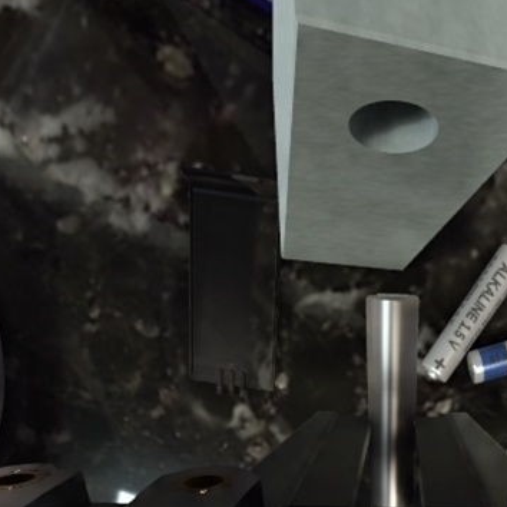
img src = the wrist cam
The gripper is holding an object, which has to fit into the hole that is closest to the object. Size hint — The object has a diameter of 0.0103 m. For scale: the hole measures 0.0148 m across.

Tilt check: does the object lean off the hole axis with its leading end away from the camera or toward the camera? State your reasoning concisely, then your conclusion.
If it were straight, the object would be seen about 78° from end-on
It's seen about 90° from end-on
Its back end leans 90 - 78 = 12° away from the camera, so its leading end points toward the camera
Answer: Toward
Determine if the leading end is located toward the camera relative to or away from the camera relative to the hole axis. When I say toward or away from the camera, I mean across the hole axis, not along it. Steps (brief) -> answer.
Leading end at [392, 294], hole at [393, 129]
Gap along the axis ≈ 22.9 mm
Pushed straight in, it lands at [394, 150]
Its miss has a component of 21.5 px away from the camera
Scale that way ≈ 3.24 px/mm
Offset = 21.5 / 3.24 = 6.6 mm
Answer: Away
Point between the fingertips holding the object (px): [391, 465]
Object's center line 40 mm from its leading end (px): [391, 488]
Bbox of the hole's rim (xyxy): [348, 100, 438, 152]
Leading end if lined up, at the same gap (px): [391, 285]
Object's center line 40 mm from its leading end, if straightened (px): [389, 499]
